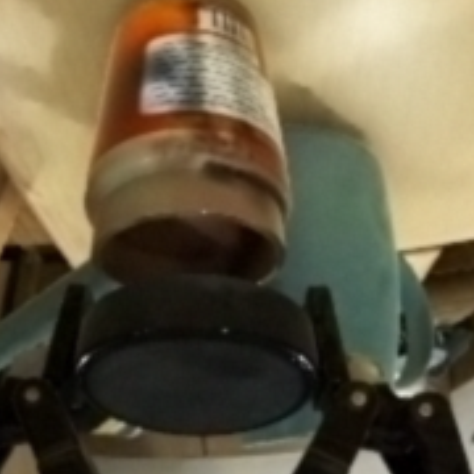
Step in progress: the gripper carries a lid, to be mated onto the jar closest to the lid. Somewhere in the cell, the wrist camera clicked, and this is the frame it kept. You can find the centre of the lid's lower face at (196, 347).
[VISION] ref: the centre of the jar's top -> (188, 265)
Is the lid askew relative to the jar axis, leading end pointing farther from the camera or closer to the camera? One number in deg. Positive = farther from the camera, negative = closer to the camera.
15

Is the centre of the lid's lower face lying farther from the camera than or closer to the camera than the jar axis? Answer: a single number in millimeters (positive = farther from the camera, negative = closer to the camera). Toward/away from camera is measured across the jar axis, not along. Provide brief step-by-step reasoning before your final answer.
Leading end at (196, 347), jar at (188, 265)
Gap along the axis ≈ 28.0 mm
Pushed straight on, it lands at (195, 270)
Its miss has a component of 4.8 px farther from the camera
Scale that way ≈ 1.3 px/mm
Offset = 4.8 / 1.3 = 3.7 mm
Final answer: 3.7

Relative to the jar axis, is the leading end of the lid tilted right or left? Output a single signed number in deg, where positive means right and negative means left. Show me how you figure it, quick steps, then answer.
Leading end at (196, 347)
10 mm back along its center line: (196, 374)
If it were straight, that would be at (197, 377)
The difference has a component of 1.2 px left
At about 3.27 px/mm, that's 1.2 / 3.27 = 0.4 mm
Its back end leans asin(0.4 / 10) = 2° that way, so its leading end points right
Final answer: 2

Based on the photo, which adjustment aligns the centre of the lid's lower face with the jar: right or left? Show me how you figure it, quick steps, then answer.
Leading end at (196, 347), jar at (188, 265)
Gap along the axis ≈ 28.0 mm
Pushed straight on, it lands at (195, 270)
Its miss has a component of 7.0 px right
Scale that way ≈ 2.93 px/mm
Offset = 7.0 / 2.93 = 2.4 mm
Final answer: Left

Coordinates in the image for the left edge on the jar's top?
(91, 264)

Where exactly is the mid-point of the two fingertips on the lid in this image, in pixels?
(198, 283)

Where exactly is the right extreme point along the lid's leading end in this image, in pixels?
(312, 345)

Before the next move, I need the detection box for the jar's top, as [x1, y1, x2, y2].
[90, 211, 286, 302]
